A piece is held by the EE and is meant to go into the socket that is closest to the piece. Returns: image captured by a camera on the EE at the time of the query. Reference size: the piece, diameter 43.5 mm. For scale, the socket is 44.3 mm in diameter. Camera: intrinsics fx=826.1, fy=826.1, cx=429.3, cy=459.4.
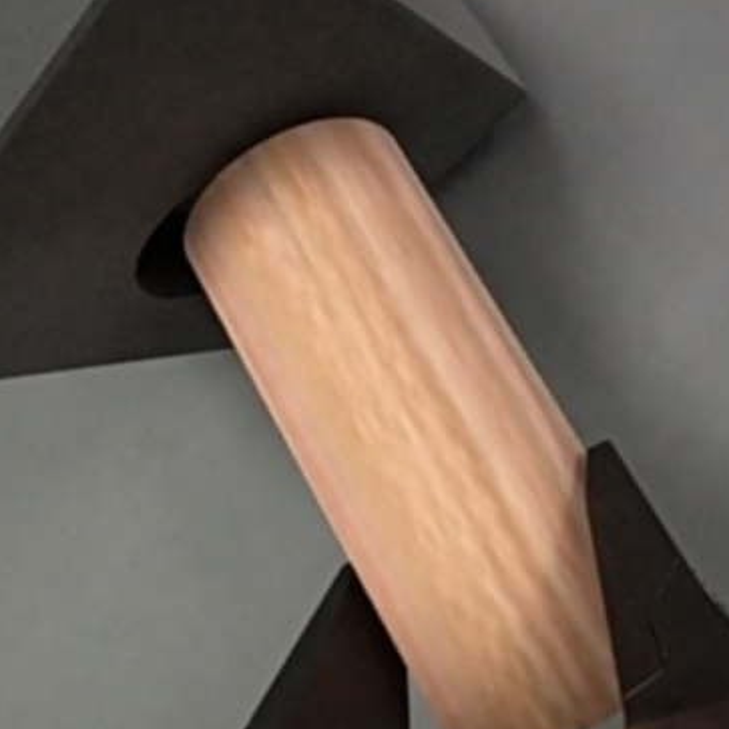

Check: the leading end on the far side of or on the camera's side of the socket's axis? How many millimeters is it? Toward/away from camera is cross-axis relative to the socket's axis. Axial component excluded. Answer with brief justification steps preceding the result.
Leading end at (294, 205), socket at (241, 227)
Gap along the axis ≈ 4.2 mm
Pushed straight in, it lands at (281, 186)
Its miss has a component of 10.4 px towards the camera
Scale that way ≈ 2.27 px/mm
Offset = 10.4 / 2.27 = 4.6 mm
Final answer: 4.6 mm to the camera's side
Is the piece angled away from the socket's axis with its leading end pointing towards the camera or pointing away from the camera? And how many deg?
7° away
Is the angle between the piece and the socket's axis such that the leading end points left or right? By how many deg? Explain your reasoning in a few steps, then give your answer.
Leading end at (294, 205)
50 mm back along its center line: (426, 434)
If it were straight, that would be at (447, 427)
The difference has a component of 22.4 px left
At about 5.63 px/mm, that's 22.4 / 5.63 = 4.0 mm
Its back end leans asin(4.0 / 50) = 5° that way, so its leading end points right
Final answer: 5° right
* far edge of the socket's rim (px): (268, 260)
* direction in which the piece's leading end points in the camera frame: [-0.49, -0.85, 0.19]
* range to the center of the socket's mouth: 16.8 cm
